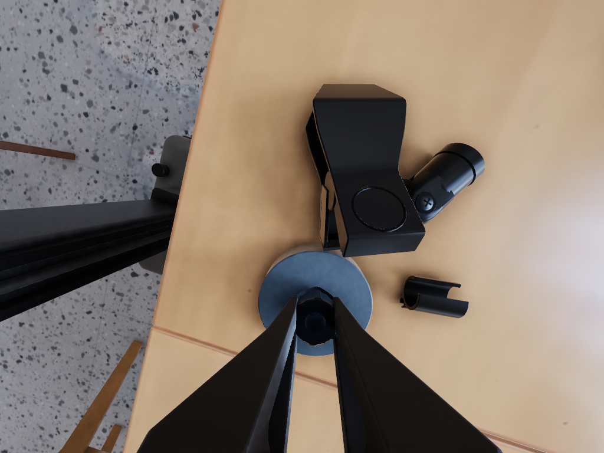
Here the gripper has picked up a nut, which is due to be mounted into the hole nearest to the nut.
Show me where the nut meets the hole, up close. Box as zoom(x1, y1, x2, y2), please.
zoom(280, 260, 380, 360)
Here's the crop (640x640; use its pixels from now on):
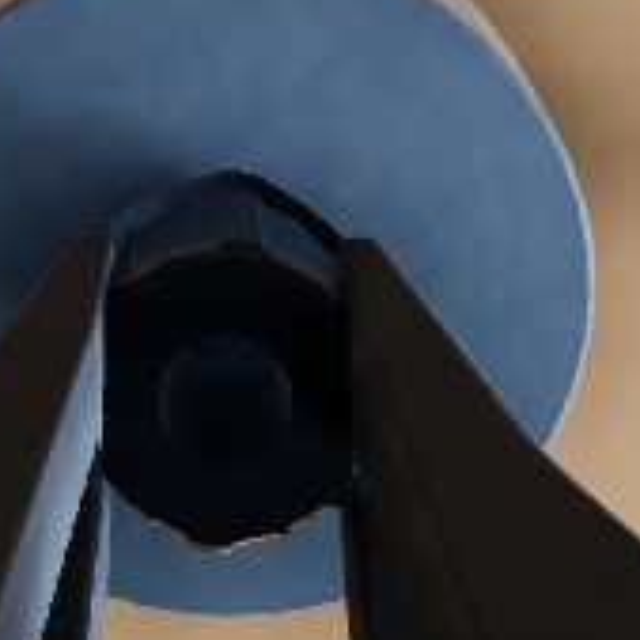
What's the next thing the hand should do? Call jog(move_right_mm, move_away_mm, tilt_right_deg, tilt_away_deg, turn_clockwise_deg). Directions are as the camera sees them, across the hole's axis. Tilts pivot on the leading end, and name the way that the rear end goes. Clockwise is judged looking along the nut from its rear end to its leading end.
jog(-0.1, 1.9, 0, 11, 0)
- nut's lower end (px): (224, 318)
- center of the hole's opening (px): (222, 296)
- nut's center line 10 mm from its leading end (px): (225, 368)
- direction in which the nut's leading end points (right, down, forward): [0.06, 0.01, 1.00]
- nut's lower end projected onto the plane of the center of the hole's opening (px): (223, 275)
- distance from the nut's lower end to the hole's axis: 2 mm
